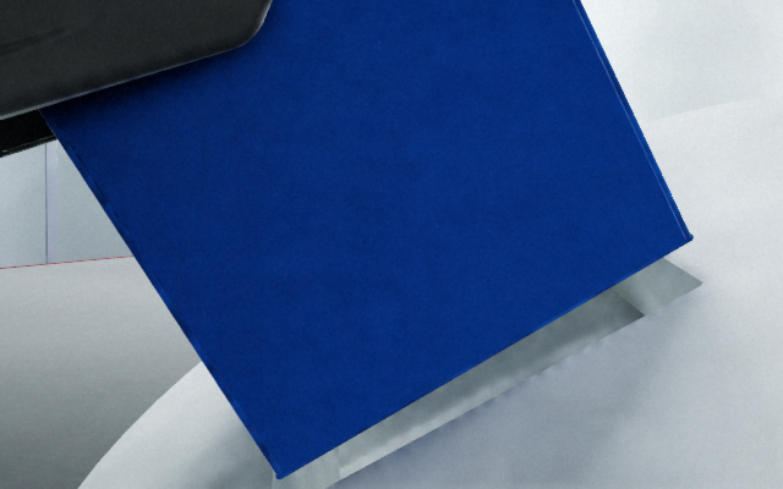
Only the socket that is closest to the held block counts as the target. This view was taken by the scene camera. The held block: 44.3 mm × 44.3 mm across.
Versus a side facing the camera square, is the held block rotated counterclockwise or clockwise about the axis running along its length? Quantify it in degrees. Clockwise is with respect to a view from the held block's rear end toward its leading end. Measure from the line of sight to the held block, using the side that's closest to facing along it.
counterclockwise, 3 degrees

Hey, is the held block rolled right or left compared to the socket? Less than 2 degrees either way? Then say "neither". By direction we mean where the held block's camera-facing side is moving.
right

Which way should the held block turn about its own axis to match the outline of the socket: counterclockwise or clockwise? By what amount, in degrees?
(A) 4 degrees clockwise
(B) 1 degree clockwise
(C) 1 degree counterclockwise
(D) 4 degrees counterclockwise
A

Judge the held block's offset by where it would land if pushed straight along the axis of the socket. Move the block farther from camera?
No

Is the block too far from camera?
Yes
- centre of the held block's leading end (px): (441, 299)
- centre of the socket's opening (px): (447, 323)
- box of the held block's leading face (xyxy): [274, 182, 696, 483]
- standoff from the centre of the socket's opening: 2.6 mm
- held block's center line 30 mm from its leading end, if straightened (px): (313, 68)
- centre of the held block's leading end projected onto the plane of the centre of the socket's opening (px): (451, 318)
